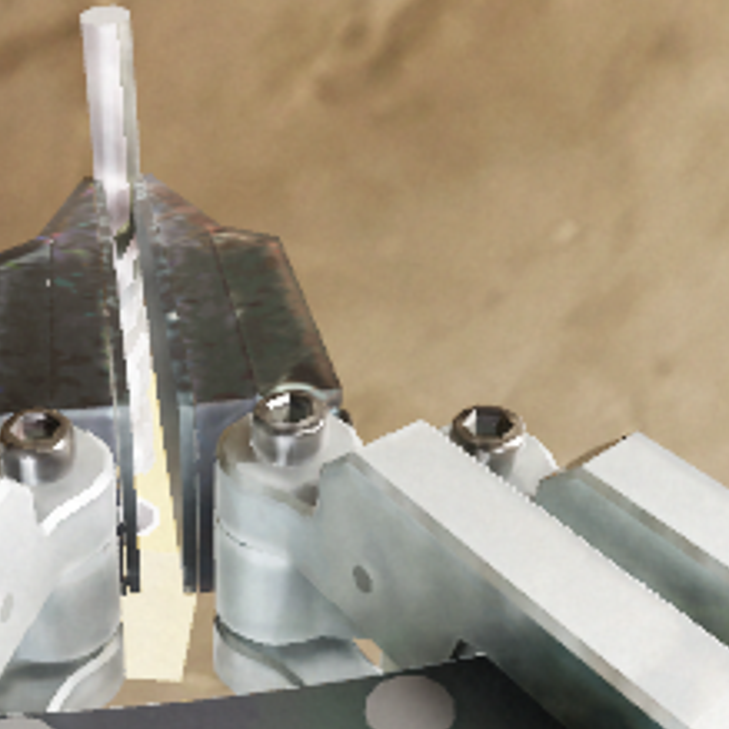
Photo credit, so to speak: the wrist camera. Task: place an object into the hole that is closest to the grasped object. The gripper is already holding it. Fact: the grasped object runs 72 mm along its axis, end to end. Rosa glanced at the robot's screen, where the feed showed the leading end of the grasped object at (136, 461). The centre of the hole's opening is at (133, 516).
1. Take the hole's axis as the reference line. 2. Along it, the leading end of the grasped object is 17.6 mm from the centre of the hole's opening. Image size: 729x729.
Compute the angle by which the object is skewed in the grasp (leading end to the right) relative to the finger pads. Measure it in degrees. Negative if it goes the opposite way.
1
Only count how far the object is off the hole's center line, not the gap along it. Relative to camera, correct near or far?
Far
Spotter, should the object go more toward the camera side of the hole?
No
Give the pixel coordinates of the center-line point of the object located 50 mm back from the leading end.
(117, 179)
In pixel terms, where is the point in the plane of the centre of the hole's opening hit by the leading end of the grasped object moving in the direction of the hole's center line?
(128, 539)
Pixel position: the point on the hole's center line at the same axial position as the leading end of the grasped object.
(141, 439)
